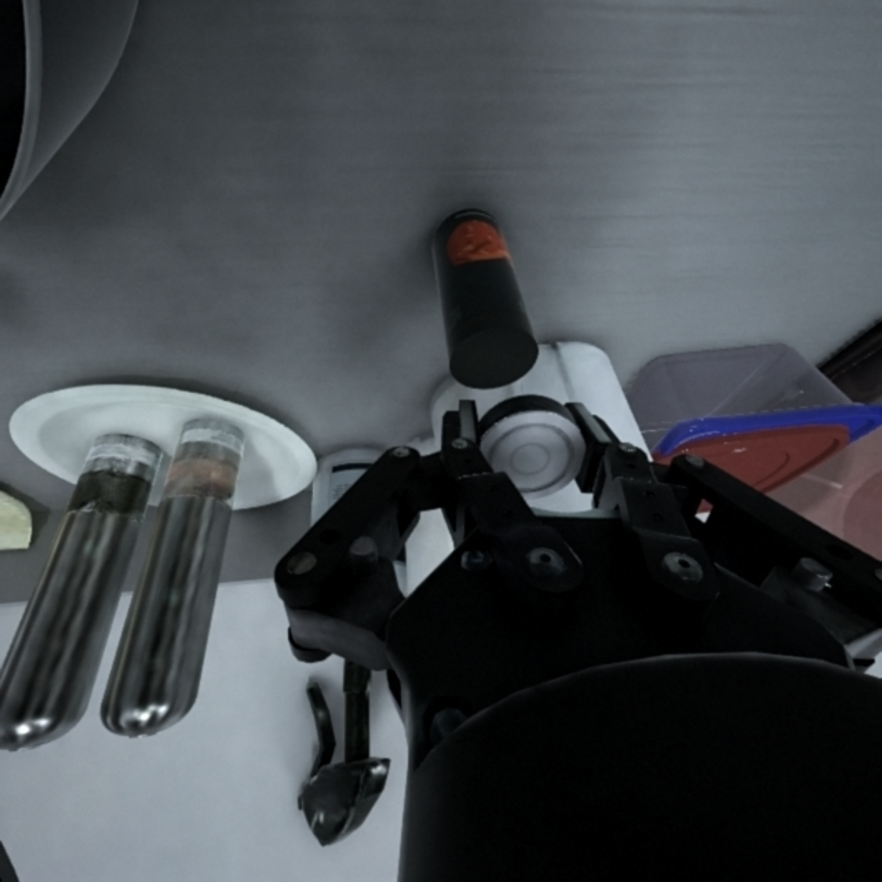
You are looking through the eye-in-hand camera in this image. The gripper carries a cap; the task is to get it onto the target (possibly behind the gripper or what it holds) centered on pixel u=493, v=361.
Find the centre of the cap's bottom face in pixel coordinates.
(524, 440)
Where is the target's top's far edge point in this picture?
(500, 387)
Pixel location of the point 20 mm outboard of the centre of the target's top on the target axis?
(501, 397)
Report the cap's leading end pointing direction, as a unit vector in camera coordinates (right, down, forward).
[0.01, -0.57, 0.82]
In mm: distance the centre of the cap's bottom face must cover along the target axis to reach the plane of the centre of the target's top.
41.4 mm
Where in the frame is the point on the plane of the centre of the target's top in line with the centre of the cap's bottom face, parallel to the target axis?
(504, 361)
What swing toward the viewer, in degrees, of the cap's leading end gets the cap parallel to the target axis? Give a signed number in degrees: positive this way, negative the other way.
26
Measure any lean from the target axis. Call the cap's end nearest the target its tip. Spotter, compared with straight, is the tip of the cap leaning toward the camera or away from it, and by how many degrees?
Away from the camera, 26°
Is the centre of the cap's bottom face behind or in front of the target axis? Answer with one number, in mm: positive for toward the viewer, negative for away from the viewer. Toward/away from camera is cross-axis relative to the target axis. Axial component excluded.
-1.8
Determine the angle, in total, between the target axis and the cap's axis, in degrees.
26
